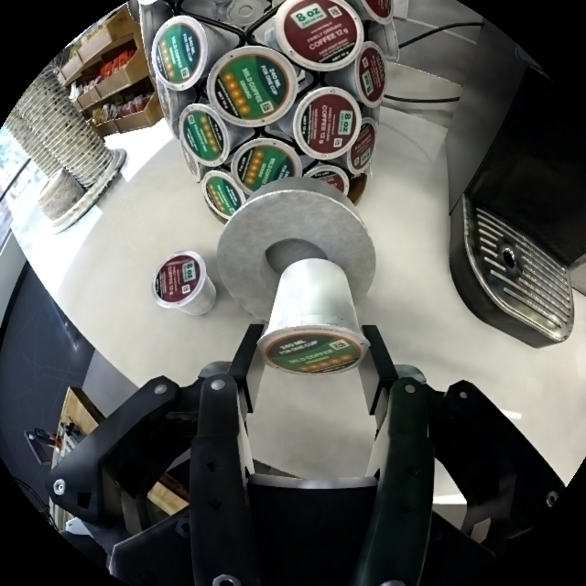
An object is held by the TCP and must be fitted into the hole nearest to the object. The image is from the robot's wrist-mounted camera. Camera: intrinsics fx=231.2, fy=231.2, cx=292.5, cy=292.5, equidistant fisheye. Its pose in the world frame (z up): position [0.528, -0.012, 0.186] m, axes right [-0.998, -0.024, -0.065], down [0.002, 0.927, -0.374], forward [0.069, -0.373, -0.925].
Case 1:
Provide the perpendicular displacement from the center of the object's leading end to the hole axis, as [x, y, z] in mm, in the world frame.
[11.0, -0.7, 0.6]
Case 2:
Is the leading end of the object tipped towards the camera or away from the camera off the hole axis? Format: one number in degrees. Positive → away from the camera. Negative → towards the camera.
-11
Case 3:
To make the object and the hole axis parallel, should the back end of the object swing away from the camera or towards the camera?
towards
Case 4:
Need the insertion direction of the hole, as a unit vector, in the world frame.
[-0.03, -0.87, -0.49]
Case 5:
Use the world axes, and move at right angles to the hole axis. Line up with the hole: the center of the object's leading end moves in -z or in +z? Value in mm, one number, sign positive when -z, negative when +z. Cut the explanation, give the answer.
-0.6
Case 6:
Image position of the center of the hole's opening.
(294, 271)
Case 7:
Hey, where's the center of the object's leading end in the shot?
(313, 281)
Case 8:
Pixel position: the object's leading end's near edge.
(316, 256)
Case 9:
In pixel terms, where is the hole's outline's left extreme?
(259, 268)
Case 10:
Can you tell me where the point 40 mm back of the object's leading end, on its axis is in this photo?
(313, 347)
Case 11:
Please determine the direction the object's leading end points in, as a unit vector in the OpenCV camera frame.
[0.06, -0.76, 0.65]
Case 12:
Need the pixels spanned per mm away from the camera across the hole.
1.5
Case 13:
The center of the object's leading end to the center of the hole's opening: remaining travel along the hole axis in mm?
8.5 mm
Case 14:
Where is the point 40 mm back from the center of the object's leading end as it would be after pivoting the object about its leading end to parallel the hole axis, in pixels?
(312, 337)
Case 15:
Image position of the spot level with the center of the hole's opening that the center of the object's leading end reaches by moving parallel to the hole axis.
(313, 272)
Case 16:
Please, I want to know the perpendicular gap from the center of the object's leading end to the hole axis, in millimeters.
11.1 mm
